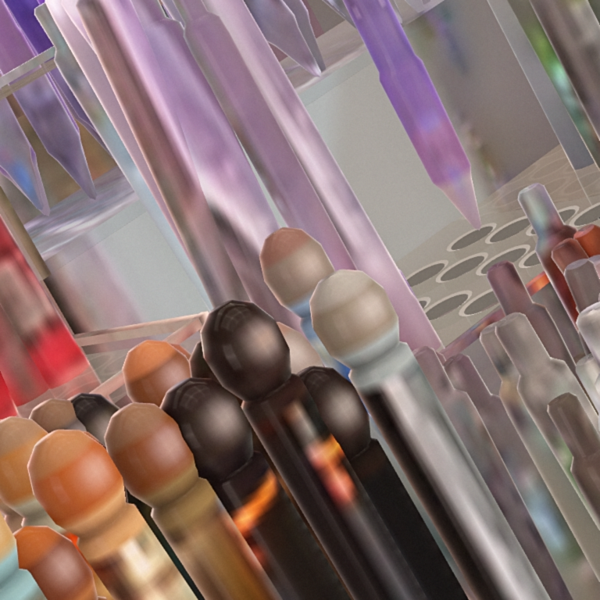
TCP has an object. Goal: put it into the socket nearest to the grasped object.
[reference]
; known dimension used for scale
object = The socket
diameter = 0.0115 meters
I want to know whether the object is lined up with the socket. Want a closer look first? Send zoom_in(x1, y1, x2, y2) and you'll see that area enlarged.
zoom_in(420, 120, 570, 270)
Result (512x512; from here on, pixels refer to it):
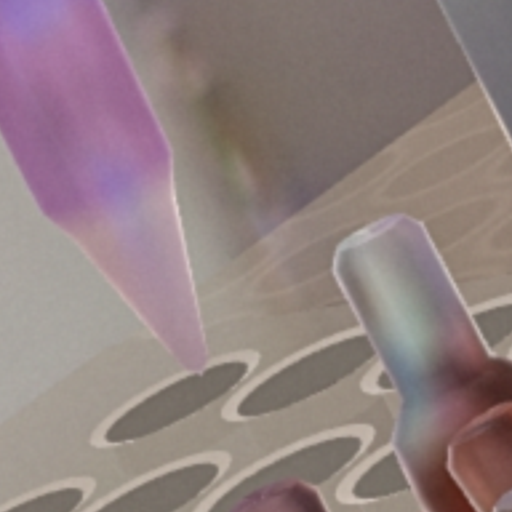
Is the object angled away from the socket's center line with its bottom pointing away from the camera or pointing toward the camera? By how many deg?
away, 1°
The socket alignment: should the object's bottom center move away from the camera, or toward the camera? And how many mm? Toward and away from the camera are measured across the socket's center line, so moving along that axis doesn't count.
away, 0.6 mm
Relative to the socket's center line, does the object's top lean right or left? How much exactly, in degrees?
right, 1°
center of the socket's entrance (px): (174,398)
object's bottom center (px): (202,375)
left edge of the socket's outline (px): (103,435)
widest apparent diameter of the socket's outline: 161 px
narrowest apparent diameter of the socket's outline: 37 px
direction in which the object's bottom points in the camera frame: [0.45, 0.86, 0.23]
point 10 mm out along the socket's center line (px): (111,278)
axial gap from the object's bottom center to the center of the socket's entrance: 0.7 mm
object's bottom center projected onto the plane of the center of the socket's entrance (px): (206,383)
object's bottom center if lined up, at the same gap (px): (170,389)
